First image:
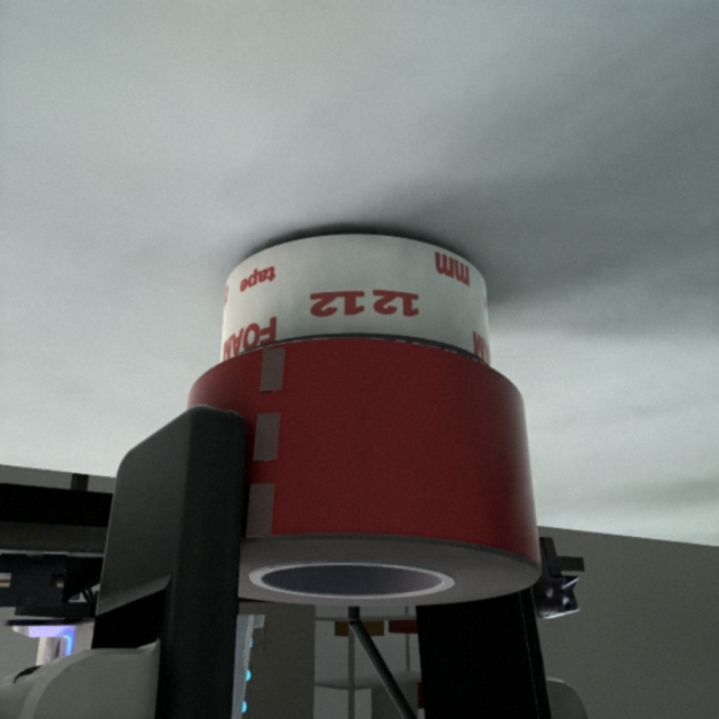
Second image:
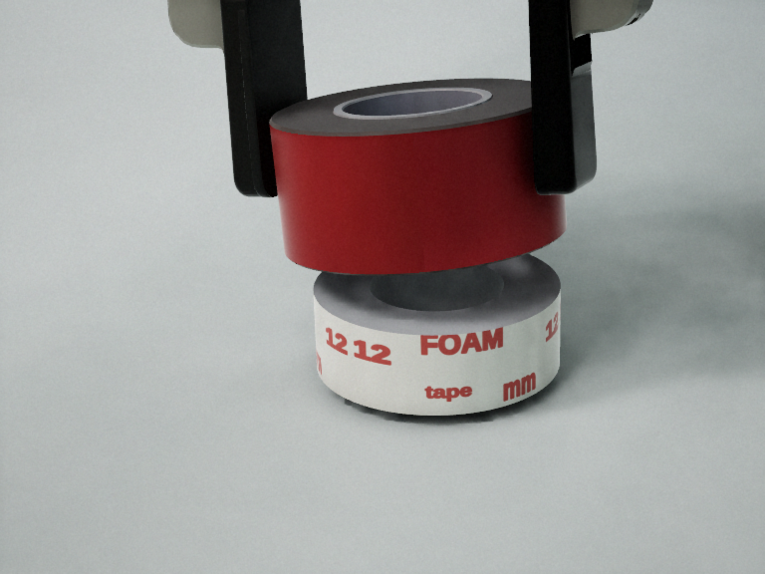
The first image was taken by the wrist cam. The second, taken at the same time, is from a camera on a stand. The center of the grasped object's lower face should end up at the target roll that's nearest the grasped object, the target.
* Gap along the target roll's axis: 7 mm
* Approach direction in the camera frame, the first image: [0.00, -0.94, 0.33]
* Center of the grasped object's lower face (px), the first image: [355, 416]
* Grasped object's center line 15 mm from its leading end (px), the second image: [416, 158]
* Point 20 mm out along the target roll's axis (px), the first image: [356, 500]
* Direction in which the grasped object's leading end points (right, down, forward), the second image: [0.10, 0.96, 0.26]
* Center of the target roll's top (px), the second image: [436, 284]
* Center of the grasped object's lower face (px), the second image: [424, 237]
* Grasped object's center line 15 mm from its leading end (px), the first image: [353, 508]
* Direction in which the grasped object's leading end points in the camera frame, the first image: [0.02, -0.89, 0.46]
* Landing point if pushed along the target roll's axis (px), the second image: [425, 274]
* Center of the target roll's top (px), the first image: [355, 381]
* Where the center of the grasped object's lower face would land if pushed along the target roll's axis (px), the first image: [355, 372]
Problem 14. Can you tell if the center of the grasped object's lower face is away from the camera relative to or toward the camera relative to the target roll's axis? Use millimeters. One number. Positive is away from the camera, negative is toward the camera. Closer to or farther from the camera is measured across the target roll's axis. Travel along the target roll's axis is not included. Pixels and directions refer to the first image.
-5
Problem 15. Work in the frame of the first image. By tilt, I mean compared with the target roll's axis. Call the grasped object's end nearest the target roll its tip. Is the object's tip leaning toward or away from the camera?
It's leaning away from the camera.
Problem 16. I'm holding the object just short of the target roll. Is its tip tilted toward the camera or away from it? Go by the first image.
Away from the camera.
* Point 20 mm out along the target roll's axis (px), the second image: [434, 182]
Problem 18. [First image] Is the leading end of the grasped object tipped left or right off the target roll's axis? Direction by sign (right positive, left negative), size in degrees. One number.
1
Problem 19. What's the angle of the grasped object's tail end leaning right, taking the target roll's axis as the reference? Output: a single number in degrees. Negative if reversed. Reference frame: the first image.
-1
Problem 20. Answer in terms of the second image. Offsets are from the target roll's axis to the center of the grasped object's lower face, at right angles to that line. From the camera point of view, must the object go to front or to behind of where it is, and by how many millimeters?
To front, 5 mm
